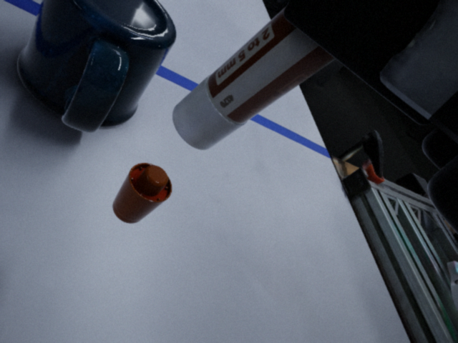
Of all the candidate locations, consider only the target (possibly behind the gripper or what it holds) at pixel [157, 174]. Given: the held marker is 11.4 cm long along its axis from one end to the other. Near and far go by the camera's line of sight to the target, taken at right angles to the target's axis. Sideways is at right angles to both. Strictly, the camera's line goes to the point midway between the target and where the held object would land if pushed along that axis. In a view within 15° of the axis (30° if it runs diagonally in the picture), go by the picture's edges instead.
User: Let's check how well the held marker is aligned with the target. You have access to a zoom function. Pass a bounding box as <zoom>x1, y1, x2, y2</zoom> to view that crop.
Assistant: <zoom>90, 0, 300, 210</zoom>
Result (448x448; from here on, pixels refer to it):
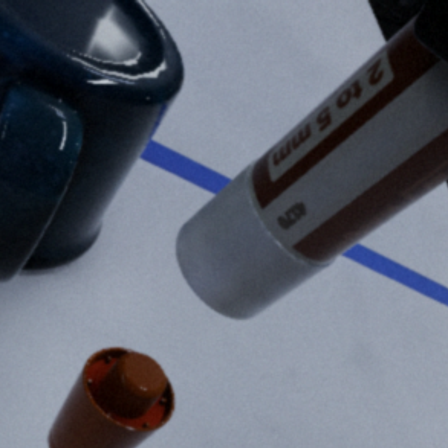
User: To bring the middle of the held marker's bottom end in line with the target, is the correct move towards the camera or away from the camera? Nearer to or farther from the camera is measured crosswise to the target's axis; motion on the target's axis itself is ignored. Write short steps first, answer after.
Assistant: Lower end at x=222, y=269, target at x=144, y=371
Gap along the axis ≈ 30.7 mm
Pushed straight on, it lands at x=133, y=377
Its miss has a component of 11.1 px towards the camera
Scale that way ≈ 3.91 px/mm
Offset = 11.1 / 3.91 = 2.8 mm
Answer: away
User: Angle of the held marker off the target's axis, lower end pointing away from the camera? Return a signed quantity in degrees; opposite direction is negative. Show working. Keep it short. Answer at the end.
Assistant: If it were straight, the held marker would be seen about 56° from end-on
It's seen about 52° from end-on
Its top leans 56 - 52 = 4° towards the camera, so its lower end points away from the camera
Answer: 4
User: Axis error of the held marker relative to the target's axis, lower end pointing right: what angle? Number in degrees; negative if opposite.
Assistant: -9
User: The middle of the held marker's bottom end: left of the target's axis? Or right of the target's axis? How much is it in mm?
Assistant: left, 0.9 mm
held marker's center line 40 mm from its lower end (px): x=427, y=105
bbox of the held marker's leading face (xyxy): [174, 219, 266, 321]
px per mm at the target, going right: 5.5
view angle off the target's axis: 45 degrees
